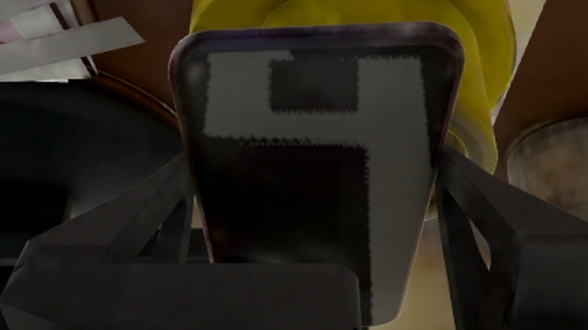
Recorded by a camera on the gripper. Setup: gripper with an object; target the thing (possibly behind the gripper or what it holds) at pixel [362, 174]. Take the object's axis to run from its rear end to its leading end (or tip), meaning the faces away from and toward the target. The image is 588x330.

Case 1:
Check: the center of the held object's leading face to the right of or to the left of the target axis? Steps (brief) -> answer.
Leading end at [314, 205], target at [362, 174]
Gap along the axis ≈ 16.2 mm
Pushed straight on, it lands at [314, 166]
Its miss has a component of 47.7 px to the left
Scale that way ≈ 2.77 px/mm
Offset = 47.7 / 2.77 = 17.2 mm
=> Left

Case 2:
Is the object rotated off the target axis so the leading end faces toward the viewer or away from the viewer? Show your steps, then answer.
If it were straight, the object would be seen about 61° from end-on
It's seen about 54° from end-on
Its rear end leans 61 - 54 = 7° toward the viewer, so its leading end points away from the viewer
=> Away

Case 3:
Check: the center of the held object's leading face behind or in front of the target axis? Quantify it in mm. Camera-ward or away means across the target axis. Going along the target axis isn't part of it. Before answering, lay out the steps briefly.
Leading end at [314, 205], target at [362, 174]
Gap along the axis ≈ 16.2 mm
Pushed straight on, it lands at [314, 166]
Its miss has a component of 8.9 px toward the viewer
Scale that way ≈ 1.47 px/mm
Offset = 8.9 / 1.47 = 6.1 mm
=> In front, 6.1 mm

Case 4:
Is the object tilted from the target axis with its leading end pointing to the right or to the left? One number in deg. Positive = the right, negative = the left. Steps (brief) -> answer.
Leading end at [314, 205]
10 mm back along its center line: [314, 229]
If it were straight, that would be at [314, 231]
The difference has a component of 0.3 px to the right
At about 2.96 px/mm, that's 0.3 / 2.96 = 0.1 mm
Its rear end leans asin(0.1 / 10) = 1° that way, so its leading end points to the left
=> -1
